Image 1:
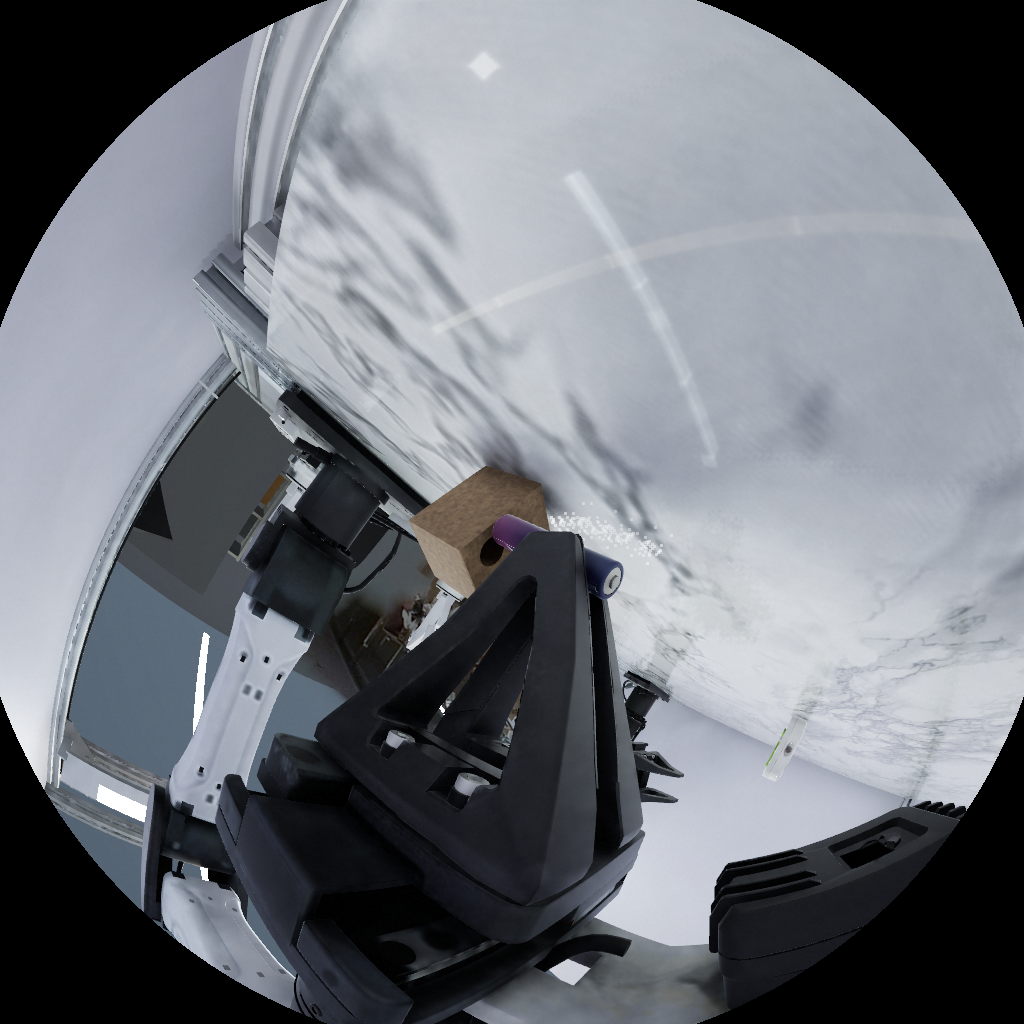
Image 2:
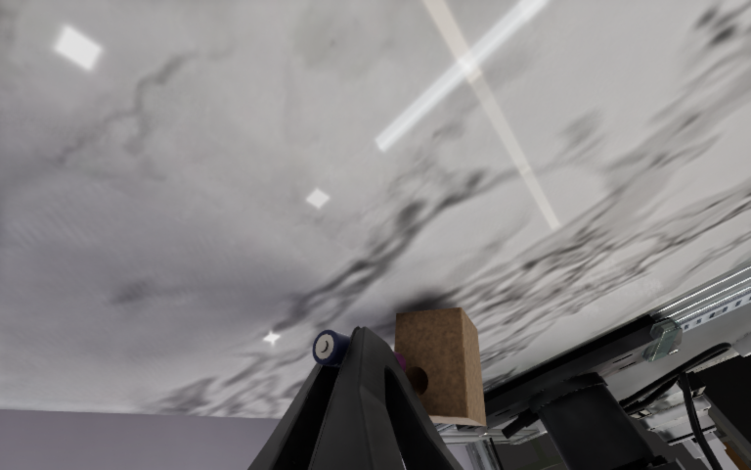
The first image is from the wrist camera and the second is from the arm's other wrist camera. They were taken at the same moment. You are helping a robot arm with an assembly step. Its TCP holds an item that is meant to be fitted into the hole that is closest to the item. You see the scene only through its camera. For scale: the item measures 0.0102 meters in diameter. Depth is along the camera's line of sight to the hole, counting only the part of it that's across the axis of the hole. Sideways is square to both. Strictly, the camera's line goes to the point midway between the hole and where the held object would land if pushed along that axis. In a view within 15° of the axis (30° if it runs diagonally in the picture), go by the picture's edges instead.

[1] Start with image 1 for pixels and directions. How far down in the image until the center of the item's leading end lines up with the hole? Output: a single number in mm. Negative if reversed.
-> +8
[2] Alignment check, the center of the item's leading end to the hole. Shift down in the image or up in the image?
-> Down
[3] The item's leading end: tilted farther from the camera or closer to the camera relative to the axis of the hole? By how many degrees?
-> Farther, 7°
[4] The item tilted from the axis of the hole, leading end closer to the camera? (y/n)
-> No
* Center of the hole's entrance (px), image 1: (492, 551)
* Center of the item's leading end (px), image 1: (503, 528)
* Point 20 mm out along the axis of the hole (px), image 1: (538, 575)
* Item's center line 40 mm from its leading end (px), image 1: (602, 576)
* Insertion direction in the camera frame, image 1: [-0.71, -0.29, 0.63]
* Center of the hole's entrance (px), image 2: (414, 381)
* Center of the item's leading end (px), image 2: (395, 366)
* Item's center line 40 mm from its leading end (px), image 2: (330, 348)
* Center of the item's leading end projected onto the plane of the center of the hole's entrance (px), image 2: (398, 367)
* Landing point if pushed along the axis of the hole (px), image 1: (498, 526)
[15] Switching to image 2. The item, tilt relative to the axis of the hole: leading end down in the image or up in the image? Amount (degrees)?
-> Up, 7°
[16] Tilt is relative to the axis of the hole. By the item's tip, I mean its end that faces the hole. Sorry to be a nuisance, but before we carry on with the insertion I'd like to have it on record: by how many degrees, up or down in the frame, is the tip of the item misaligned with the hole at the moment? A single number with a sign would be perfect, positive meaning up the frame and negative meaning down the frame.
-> +7°
